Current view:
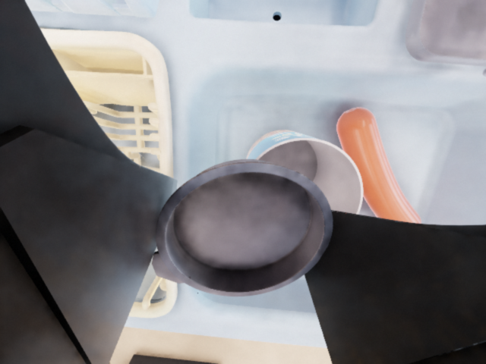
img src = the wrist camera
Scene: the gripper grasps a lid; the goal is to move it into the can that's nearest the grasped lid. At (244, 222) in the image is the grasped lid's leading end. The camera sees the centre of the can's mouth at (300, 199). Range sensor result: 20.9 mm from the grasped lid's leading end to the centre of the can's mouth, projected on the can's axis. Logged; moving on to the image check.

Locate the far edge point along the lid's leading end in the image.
(257, 267)

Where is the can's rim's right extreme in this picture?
(361, 186)

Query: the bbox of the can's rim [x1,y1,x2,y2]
[241, 139, 360, 250]

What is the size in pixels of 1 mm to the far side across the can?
1.8

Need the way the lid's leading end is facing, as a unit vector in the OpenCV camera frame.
[-0.08, -0.49, 0.87]

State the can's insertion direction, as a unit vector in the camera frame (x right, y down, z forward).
[0.05, -0.28, 0.96]

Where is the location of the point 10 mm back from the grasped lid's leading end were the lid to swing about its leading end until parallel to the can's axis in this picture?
(242, 234)

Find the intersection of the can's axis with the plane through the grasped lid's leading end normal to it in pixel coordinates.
(310, 217)

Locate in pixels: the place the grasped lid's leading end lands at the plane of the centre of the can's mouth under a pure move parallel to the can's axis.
(246, 204)

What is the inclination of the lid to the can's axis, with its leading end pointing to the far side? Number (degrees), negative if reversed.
-14.6

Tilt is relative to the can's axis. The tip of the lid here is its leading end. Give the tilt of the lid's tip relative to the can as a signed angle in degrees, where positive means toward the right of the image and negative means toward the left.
-4.4°

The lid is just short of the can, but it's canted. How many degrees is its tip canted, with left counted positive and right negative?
+4.4°
